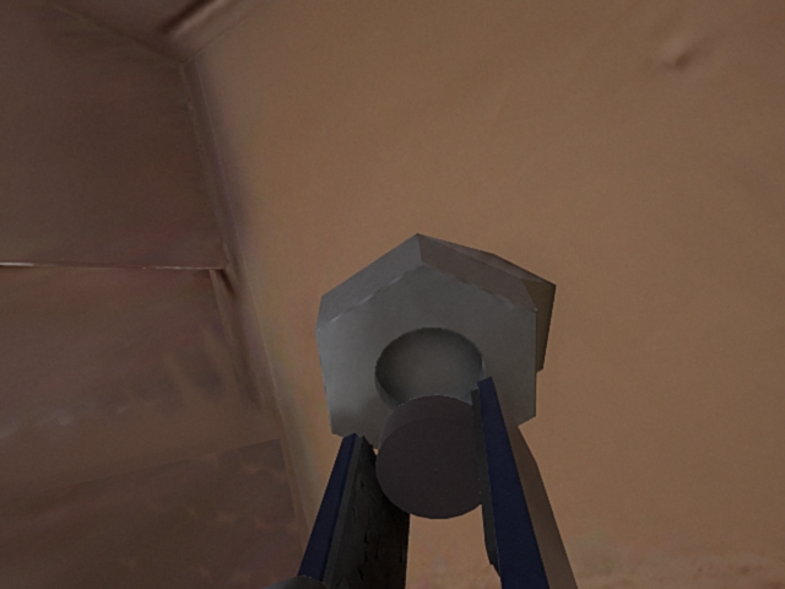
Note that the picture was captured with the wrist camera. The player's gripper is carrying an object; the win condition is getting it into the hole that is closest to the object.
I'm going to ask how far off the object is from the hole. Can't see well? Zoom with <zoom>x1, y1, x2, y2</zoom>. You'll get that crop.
<zoom>280, 320, 530, 570</zoom>
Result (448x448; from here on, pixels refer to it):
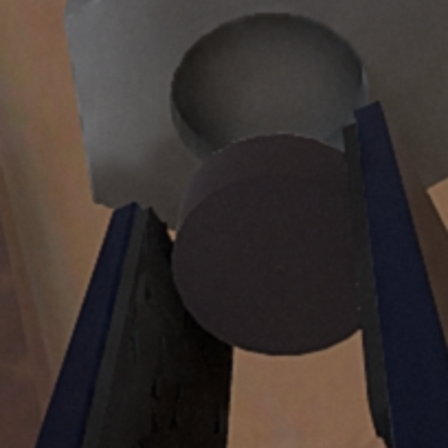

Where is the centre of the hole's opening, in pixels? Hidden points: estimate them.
(269, 100)

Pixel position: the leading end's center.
(280, 220)

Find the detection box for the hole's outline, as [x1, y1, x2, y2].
[168, 12, 368, 181]

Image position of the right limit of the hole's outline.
(369, 87)

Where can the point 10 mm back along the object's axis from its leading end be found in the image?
(280, 266)

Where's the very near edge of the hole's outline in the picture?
(257, 13)

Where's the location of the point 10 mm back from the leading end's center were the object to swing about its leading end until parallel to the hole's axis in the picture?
(287, 271)

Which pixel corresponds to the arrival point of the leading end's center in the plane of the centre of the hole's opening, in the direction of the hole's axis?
(264, 100)

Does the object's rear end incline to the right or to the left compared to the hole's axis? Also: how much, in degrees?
left, 4.7 deg

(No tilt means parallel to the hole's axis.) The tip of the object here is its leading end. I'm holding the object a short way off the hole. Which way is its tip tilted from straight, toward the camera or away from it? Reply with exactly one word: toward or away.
away

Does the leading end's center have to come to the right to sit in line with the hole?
yes
